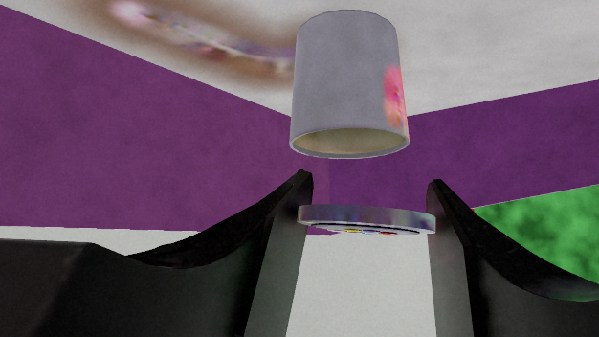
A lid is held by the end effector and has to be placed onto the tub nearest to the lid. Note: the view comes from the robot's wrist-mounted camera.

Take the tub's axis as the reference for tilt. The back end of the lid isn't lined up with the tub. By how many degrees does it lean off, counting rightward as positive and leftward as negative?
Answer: -5.6°
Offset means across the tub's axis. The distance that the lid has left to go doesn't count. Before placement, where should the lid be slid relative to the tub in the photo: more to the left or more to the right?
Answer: It should be slid more to the left.
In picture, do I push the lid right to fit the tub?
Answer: No
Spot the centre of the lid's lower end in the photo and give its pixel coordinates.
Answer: (365,213)
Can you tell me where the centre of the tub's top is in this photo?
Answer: (349,145)
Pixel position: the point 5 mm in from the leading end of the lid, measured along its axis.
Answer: (365,228)
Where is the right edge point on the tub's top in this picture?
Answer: (388,144)
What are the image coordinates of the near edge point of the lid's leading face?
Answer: (367,205)
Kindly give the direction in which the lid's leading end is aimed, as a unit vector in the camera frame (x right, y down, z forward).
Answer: [0.07, -0.96, 0.28]
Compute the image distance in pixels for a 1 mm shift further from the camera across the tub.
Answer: 0.7
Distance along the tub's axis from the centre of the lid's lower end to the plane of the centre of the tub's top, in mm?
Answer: 24.8 mm
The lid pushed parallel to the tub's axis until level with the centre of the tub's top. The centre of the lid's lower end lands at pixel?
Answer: (363,145)
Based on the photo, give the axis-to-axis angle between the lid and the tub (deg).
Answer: 5.6°
